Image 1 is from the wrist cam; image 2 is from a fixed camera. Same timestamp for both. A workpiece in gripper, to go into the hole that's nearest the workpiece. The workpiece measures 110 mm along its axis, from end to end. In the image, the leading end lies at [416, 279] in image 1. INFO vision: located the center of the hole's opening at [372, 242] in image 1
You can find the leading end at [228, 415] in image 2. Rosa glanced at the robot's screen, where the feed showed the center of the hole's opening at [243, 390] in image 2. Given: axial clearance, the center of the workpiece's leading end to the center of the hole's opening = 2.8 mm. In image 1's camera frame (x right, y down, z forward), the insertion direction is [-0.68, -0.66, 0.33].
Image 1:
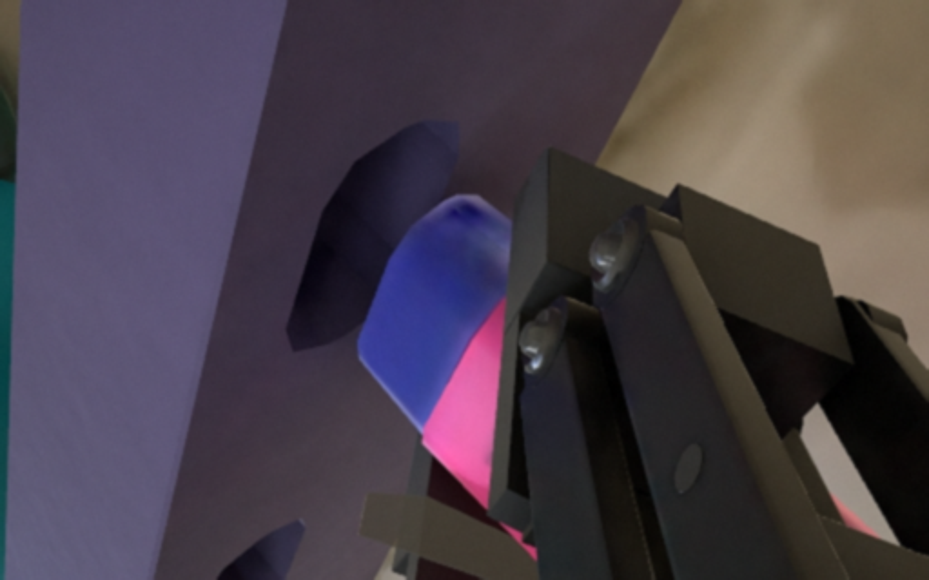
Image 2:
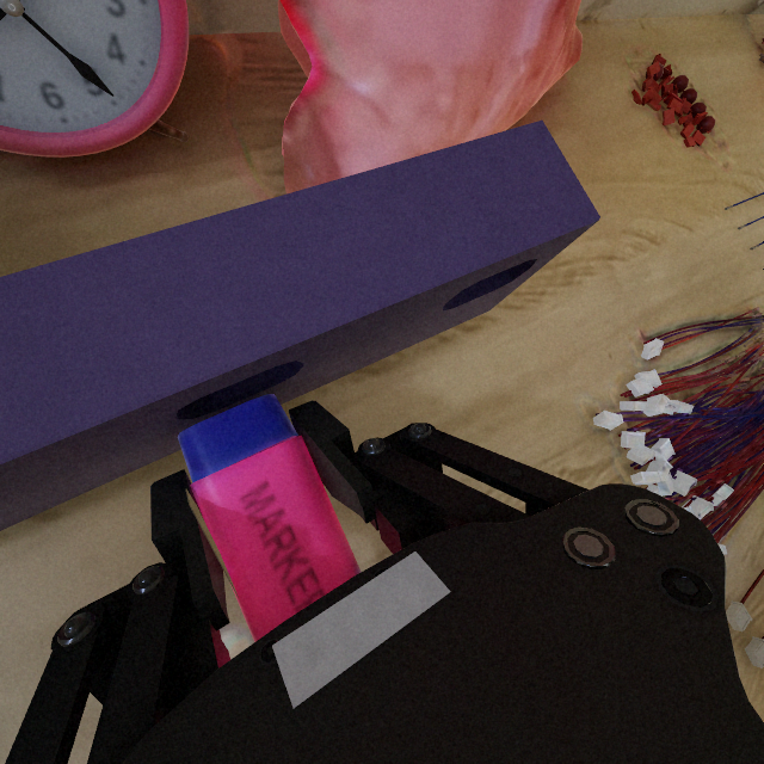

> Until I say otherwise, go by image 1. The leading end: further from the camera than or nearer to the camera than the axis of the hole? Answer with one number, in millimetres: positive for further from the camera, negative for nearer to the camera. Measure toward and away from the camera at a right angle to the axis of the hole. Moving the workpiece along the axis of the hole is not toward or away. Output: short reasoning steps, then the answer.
Image 1: leading end at [416, 279], hole at [372, 242]
Image 2: leading end at [228, 415], hole at [243, 390]
Let g be the gap along the axis, d the offset away from image 1's camera, and s the offset downward in image 1
s ≈ -0.4 mm
In image 1 it looks 5.8 mm out along the axis: 0.91 g + 0.42 d = 5.8
In image 2 it looks -5.3 mm across the axis (right is positive): -0.72 d - 0.69 s = -5.3
Solving: g = 2.8 mm, d = 7.7 mm
So: 7.7
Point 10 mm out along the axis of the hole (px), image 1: [443, 312]
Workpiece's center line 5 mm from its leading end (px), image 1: [449, 312]
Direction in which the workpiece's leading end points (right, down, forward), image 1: [-0.68, -0.66, 0.32]
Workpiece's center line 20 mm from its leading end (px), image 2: [264, 493]
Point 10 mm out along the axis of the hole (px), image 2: [261, 430]
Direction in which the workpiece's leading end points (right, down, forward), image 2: [-0.45, -0.89, 0.10]
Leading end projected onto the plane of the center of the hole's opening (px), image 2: [223, 404]
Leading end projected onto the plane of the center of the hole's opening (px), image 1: [398, 262]
